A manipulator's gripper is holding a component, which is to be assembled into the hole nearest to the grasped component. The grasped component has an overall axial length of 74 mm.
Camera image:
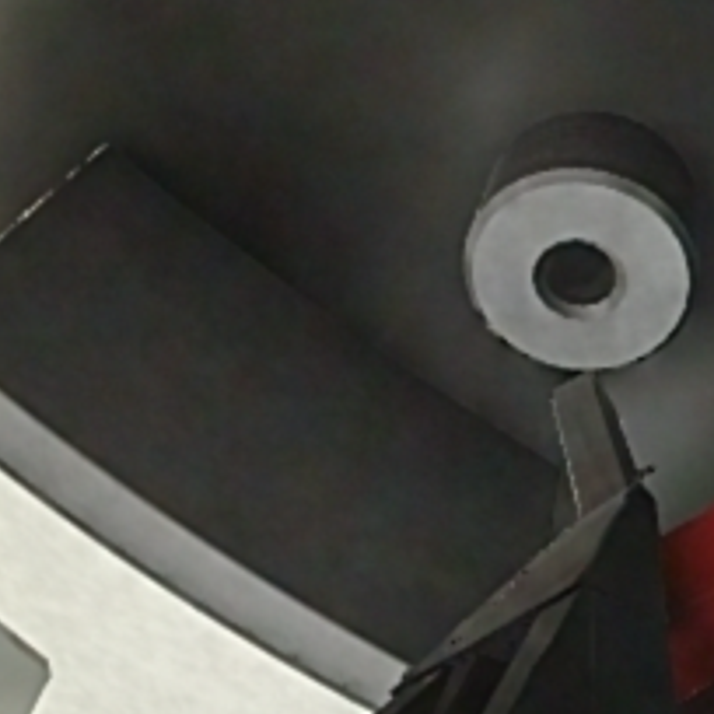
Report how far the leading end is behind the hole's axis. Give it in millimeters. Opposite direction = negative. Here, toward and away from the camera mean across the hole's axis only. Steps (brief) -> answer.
Leading end at (581, 396), hole at (579, 280)
Gap along the axis ≈ 26.1 mm
Pushed straight in, it lands at (593, 316)
Its miss has a component of 32.8 px away from the viewer
Scale that way ≈ 4.53 px/mm
Offset = 32.8 / 4.53 = 7.2 mm
Final answer: 7.2
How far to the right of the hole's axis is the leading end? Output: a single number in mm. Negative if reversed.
3.5
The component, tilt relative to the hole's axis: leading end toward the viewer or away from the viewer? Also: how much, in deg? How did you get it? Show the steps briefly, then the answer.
Leading end at (581, 396)
30 mm back along its center line: (607, 482)
If it were straight, that would be at (564, 514)
The difference has a component of 32.6 px toward the viewer
At about 5.03 px/mm, that's 32.6 / 5.03 = 6.5 mm
Its back end leans asin(6.5 / 30) = 13° that way, so its leading end points away from the viewer
Final answer: Away, 13°
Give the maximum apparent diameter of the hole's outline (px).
90 px
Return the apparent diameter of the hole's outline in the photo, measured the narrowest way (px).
75 px
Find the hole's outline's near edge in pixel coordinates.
(585, 241)
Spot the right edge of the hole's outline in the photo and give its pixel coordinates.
(624, 287)
